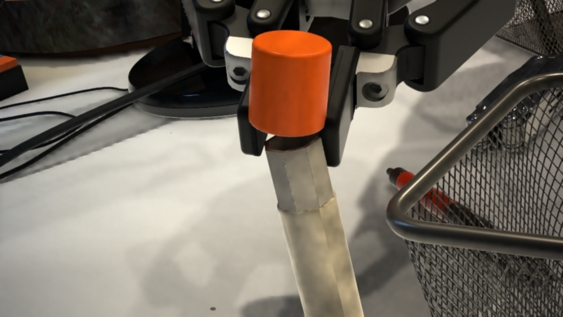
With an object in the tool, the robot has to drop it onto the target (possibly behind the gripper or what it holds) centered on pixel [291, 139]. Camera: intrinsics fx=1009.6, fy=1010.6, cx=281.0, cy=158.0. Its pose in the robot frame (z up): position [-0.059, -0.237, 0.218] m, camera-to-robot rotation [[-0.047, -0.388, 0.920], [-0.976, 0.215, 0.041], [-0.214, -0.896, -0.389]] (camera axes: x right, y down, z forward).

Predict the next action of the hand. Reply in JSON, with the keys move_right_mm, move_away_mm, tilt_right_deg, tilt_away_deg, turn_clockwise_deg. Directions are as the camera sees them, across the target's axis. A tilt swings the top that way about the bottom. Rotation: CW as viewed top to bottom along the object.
{"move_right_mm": 0.2, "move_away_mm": -0.2, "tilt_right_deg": -16, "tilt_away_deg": 3, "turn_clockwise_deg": 0}
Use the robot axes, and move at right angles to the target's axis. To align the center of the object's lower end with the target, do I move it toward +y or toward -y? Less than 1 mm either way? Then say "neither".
neither
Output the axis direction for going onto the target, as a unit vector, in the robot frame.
[0.00, 0.00, -1.00]
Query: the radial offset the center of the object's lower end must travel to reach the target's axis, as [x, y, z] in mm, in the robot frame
[-0.2, -0.3, 0.0]
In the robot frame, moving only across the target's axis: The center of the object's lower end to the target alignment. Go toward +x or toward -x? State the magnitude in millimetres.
-x, 0.2 mm
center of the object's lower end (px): [286, 122]
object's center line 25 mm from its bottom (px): [292, 46]
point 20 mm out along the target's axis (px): [278, 81]
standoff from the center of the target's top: 6.1 mm
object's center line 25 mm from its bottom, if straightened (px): [269, 47]
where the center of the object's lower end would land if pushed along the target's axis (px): [291, 139]
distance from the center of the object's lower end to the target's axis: 0.3 mm
